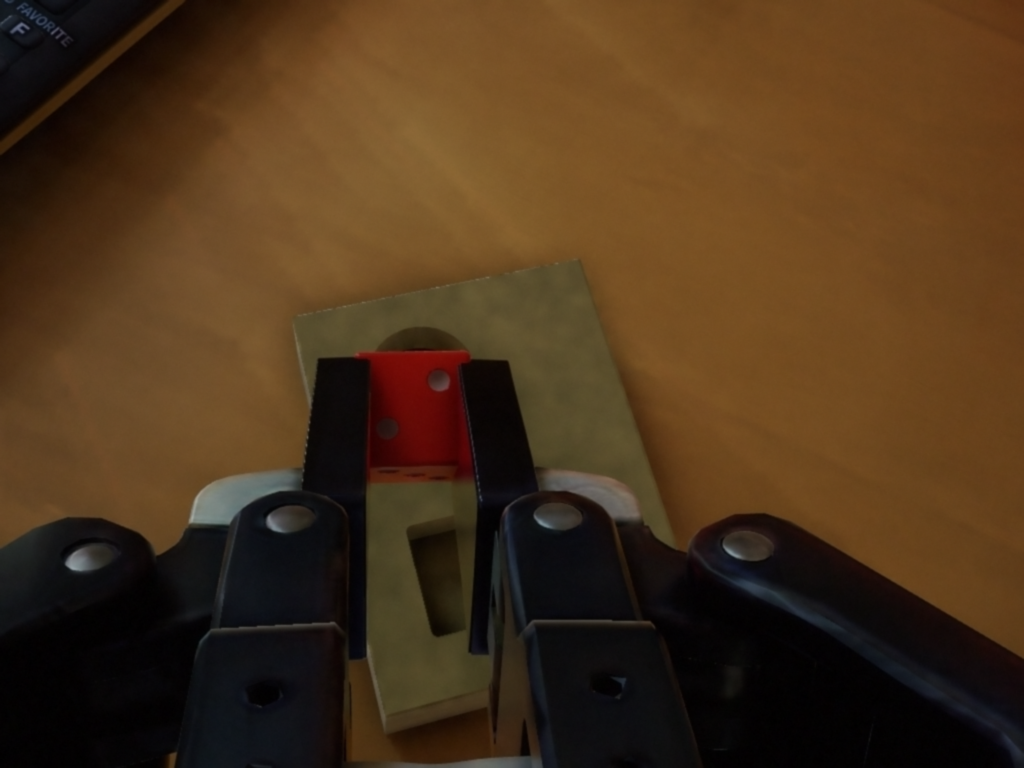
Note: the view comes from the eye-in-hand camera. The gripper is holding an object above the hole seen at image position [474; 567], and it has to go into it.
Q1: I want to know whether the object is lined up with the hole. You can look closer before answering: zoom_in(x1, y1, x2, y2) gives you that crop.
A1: zoom_in(180, 260, 670, 750)
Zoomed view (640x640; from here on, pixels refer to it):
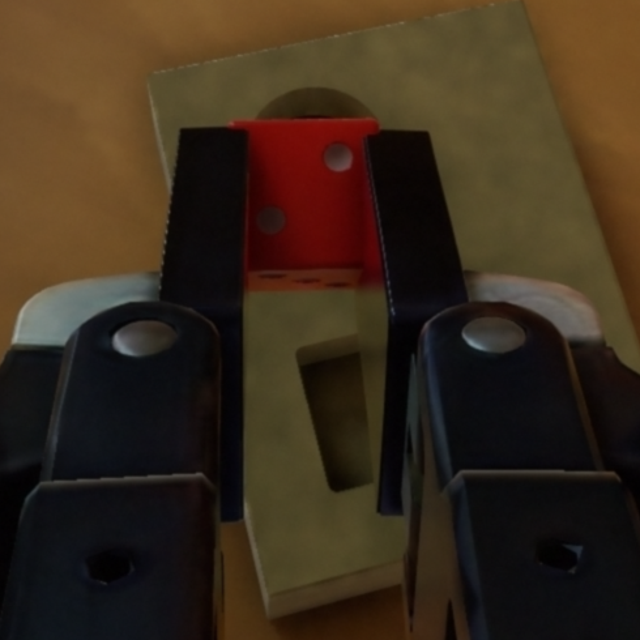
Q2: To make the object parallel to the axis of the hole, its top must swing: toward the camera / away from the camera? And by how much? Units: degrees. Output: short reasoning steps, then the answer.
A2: If it were straight, the object would be seen about 21° from end-on
It's seen about 11° from end-on
Its top leans 21 - 11 = 10° toward the camera, so its lower end points away from the camera
=> Away, 10°
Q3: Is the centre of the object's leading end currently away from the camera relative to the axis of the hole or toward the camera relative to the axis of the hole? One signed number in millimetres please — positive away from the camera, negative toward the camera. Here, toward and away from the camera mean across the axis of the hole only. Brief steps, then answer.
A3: Lower end at (303, 221), hole at (385, 401)
Gap along the axis ≈ 31.9 mm
Pushed straight in, it lands at (297, 308)
Its miss has a component of 78.2 px away from the camera
Scale that way ≈ 7.6 px/mm
Offset = 78.2 / 7.6 = 10.3 mm
=> +10.3
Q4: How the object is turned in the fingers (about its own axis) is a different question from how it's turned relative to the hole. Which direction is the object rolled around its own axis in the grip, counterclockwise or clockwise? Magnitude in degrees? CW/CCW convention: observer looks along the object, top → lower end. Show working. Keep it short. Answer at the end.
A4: Across its lower end, its midline runs from (232, 223) to (373, 220)
Square in the fingers, that would run from (232, 221) to (373, 221)
So it's rolled about 1° counterclockwise
=> Counterclockwise, 1°
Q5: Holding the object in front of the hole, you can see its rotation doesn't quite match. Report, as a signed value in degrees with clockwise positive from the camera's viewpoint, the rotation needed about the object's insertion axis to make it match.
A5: -13 degrees
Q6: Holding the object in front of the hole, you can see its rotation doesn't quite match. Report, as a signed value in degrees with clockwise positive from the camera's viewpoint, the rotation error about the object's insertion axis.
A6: +13 degrees
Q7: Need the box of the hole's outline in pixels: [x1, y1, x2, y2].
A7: [293, 313, 477, 494]
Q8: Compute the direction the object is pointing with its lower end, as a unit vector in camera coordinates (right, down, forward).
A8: [-0.09, 0.23, 0.97]
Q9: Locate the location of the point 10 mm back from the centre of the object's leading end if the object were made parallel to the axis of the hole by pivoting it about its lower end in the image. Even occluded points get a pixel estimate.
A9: (305, 187)
